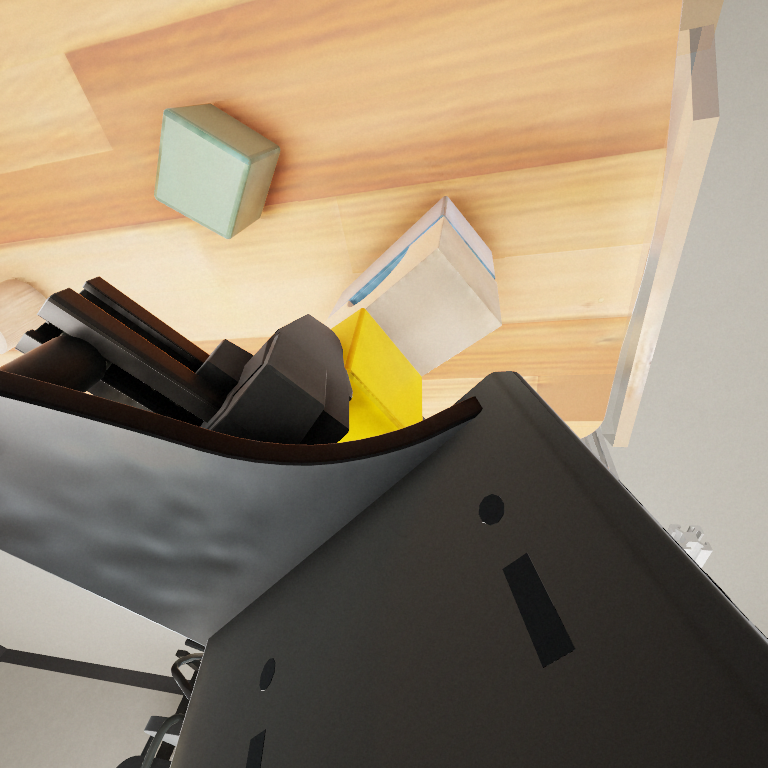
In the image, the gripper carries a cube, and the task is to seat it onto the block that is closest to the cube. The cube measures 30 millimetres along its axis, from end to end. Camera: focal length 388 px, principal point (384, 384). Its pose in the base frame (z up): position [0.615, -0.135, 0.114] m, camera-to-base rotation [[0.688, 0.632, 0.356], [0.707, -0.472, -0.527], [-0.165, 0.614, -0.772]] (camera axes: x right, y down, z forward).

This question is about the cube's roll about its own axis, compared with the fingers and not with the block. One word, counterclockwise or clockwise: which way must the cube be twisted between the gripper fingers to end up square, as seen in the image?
counterclockwise
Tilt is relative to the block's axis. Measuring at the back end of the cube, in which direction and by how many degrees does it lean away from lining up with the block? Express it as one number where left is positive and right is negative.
-5°
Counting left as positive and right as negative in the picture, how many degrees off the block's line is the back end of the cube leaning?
-5°
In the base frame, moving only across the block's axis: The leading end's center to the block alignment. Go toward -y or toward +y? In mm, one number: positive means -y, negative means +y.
-6
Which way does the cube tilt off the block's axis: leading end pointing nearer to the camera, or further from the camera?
Further
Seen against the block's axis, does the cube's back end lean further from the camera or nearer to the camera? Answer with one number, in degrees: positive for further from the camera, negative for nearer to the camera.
-3
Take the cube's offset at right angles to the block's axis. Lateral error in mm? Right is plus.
-8 mm
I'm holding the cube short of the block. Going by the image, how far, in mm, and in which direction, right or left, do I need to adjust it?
8 mm, right
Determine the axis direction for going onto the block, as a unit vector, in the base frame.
[0.00, 0.00, -1.00]
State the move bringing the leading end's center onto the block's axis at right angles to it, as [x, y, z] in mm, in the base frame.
[6.1, 6.3, 0.0]
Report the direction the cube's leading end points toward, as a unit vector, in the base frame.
[-0.04, -0.09, -1.00]
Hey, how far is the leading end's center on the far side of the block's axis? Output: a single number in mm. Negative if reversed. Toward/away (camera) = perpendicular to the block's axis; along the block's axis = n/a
2
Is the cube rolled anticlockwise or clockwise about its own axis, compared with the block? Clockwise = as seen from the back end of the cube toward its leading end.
Clockwise
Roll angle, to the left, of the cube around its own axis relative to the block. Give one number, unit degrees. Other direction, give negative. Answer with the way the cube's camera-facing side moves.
-7
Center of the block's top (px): (392, 346)
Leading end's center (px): (356, 366)
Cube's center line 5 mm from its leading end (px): (354, 376)
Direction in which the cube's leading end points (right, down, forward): [0.07, -0.60, 0.80]
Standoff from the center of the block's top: 12 mm
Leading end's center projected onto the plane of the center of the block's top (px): (365, 344)
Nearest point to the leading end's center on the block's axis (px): (386, 369)
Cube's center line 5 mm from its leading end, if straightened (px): (352, 376)
